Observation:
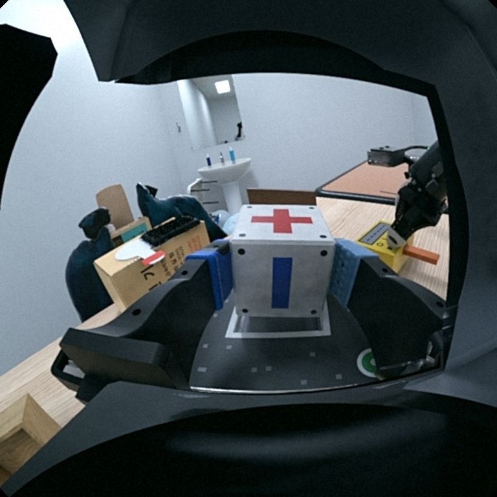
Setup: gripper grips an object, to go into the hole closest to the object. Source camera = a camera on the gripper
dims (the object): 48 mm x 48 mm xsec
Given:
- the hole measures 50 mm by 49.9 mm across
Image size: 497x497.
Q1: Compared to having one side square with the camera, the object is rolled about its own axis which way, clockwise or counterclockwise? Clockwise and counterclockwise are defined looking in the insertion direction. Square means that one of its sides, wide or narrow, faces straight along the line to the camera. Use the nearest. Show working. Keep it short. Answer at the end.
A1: Across its lower end, its midline runs from (240, 289) to (316, 291)
Square to the camera, that would run from (241, 288) to (316, 292)
So it's rolled about 2° counterclockwise
Answer: counterclockwise

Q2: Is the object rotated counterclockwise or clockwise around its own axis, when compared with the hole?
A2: counterclockwise

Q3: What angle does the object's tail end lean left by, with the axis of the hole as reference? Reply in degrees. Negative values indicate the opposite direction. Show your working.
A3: Lower end at (278, 290)
30 mm back along its center line: (280, 249)
If it were straight, that would be at (272, 249)
The difference has a component of 8.1 px right
At about 1.79 px/mm, that's 8.1 / 1.79 = 4.5 mm
Its tail end leans asin(4.5 / 30) = 9° that way, so its lower end points left
Answer: -9

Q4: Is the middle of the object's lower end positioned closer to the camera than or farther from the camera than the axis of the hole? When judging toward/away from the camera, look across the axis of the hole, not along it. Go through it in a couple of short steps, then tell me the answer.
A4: Lower end at (278, 290), hole at (279, 302)
Gap along the axis ≈ 6.0 mm
Pushed straight in, it lands at (279, 298)
Its miss has a component of 4.1 px farther from the camera
Scale that way ≈ 1.02 px/mm
Offset = 4.1 / 1.02 = 4.0 mm
Answer: farther

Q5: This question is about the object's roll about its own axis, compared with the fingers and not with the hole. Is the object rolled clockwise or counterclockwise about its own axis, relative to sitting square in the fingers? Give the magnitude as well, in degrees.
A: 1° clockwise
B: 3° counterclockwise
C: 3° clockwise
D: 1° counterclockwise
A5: C

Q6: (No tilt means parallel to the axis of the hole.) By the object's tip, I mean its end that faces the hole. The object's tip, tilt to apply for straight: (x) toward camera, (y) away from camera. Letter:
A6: x

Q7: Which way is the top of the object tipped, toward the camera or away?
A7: toward
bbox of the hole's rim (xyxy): [233, 276, 322, 332]
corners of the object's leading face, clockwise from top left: (244, 268), (311, 269), (322, 318), (235, 317)
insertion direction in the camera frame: [0.18, 0.87, 0.46]
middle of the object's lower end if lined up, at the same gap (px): (278, 294)
